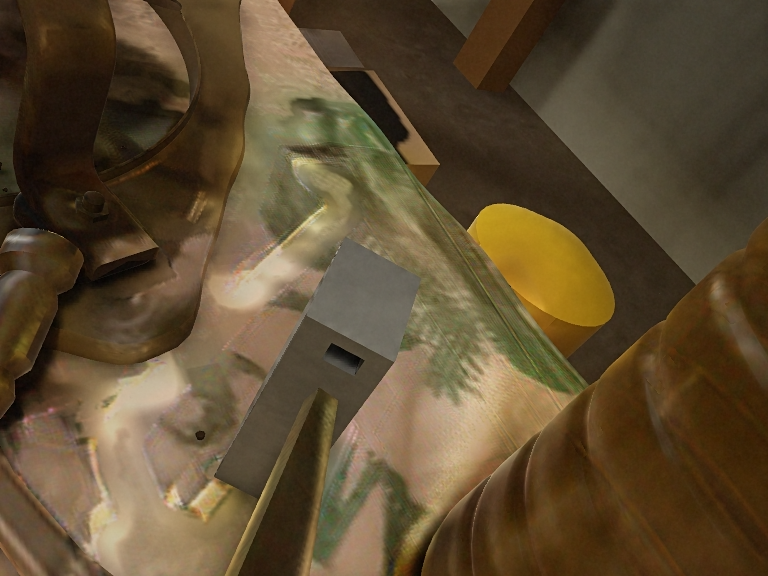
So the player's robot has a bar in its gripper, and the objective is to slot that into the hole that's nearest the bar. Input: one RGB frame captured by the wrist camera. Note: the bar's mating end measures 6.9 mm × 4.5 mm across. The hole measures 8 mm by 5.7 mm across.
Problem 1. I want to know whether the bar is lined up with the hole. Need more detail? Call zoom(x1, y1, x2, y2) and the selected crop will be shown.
zoom(130, 210, 430, 510)
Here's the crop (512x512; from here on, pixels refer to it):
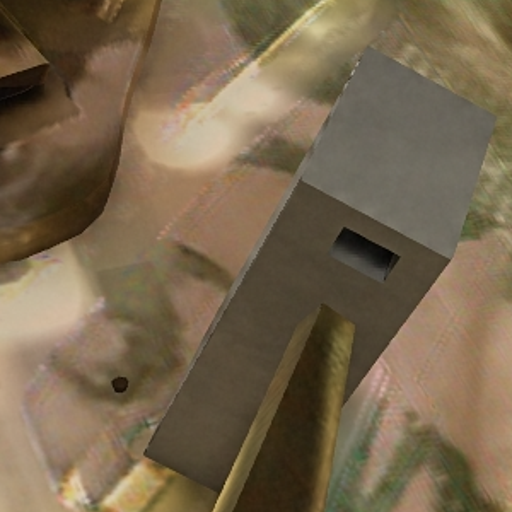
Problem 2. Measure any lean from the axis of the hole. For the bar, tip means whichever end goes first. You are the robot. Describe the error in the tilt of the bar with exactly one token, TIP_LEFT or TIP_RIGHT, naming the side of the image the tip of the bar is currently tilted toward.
TIP_LEFT
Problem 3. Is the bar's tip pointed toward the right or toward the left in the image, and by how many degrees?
Toward the left, 4°
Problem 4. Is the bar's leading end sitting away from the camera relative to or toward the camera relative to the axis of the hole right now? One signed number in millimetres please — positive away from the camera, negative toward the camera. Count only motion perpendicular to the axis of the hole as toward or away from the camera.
-2.8
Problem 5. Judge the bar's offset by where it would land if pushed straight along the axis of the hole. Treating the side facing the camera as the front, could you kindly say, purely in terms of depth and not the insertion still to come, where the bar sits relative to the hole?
In front of it
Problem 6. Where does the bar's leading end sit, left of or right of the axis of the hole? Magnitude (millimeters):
left, 1.0 mm
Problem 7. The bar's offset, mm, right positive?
-1.0 mm
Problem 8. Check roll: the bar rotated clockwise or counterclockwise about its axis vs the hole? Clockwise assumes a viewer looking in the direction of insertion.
clockwise
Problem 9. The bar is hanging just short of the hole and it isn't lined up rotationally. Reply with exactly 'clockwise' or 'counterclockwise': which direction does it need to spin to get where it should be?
counterclockwise
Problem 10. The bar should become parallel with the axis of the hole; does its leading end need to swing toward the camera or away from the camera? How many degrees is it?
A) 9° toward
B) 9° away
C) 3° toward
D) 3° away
A
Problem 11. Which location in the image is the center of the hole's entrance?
x=363, y=255
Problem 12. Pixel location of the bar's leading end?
x=326, y=323
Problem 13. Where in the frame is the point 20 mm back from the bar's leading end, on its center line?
x=289, y=450
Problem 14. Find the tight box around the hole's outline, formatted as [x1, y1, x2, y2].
[326, 226, 401, 283]
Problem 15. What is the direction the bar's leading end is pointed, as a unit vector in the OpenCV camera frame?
[0.11, -0.49, 0.87]
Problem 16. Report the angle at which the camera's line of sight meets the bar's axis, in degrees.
40°
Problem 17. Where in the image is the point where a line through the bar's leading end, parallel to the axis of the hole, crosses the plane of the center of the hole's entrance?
x=362, y=237
